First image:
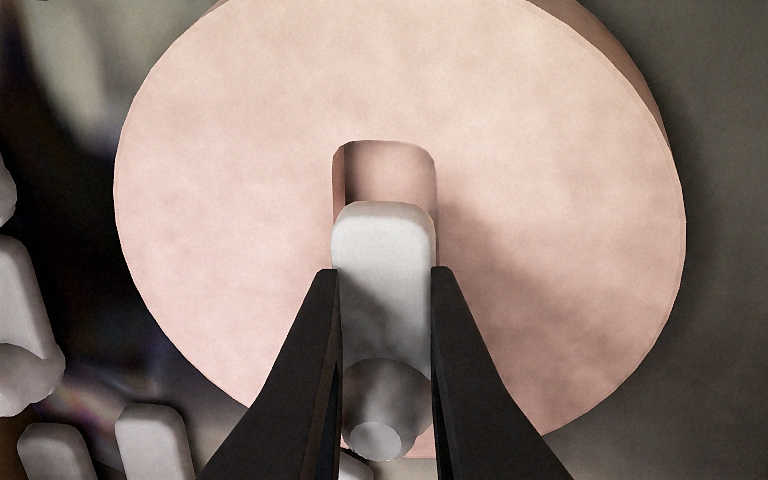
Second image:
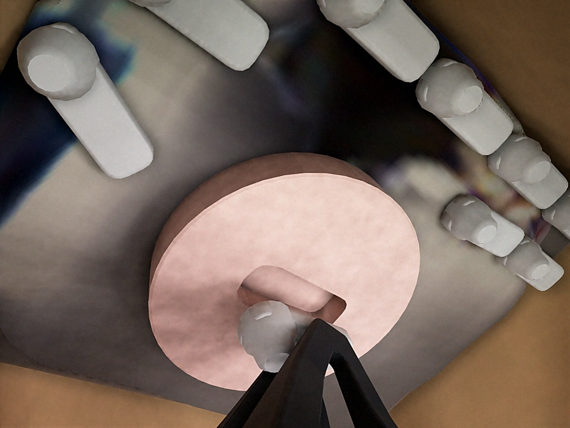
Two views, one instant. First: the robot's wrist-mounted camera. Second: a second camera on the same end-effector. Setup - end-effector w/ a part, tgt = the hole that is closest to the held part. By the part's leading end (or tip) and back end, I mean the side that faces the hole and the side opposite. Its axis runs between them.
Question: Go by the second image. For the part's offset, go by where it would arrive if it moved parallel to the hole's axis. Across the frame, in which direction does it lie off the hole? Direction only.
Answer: left
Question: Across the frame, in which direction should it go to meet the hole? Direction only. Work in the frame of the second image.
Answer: right
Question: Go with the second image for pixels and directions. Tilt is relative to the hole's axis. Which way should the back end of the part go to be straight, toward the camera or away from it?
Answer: Toward the camera, by 1.7°.
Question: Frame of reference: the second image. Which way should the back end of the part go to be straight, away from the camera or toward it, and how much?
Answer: Toward the camera, 1.7 degrees.
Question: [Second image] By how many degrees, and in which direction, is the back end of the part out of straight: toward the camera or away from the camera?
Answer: 1.7°, away from the camera
